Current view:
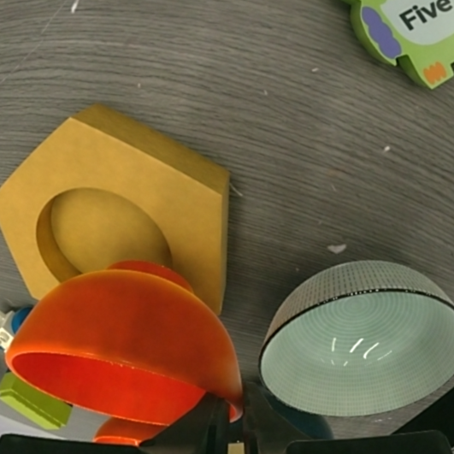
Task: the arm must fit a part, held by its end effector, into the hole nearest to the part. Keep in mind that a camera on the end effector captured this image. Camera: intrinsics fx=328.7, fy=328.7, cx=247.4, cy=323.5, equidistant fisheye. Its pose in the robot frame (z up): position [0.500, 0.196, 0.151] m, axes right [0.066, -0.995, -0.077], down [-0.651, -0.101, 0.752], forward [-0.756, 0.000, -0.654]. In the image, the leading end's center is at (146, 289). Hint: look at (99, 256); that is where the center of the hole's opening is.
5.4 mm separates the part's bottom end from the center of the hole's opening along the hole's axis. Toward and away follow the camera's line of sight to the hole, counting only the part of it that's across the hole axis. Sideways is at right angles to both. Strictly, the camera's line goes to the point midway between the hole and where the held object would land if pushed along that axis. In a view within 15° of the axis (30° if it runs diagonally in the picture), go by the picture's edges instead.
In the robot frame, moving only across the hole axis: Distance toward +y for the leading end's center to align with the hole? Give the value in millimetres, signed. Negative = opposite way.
+26.0

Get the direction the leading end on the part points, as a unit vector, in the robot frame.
[0.22, 0.02, -0.98]

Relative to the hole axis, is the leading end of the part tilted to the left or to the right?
left

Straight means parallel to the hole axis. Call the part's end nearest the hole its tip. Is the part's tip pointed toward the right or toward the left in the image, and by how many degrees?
Toward the left, 7°

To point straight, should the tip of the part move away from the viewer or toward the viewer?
away

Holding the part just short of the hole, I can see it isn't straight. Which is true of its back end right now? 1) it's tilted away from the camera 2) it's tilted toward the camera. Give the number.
1

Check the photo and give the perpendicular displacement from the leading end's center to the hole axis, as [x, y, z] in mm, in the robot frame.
[16.5, 26.0, 0.0]

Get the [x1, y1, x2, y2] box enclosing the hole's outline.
[36, 187, 172, 309]

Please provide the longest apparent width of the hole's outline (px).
148 px

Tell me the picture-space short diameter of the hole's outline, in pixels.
108 px

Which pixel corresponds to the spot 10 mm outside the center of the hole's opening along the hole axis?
(92, 268)

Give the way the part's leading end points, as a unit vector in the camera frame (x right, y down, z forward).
[0.07, -0.88, 0.47]

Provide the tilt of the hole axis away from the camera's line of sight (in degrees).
46°

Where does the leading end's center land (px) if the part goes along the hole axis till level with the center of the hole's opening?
(149, 282)
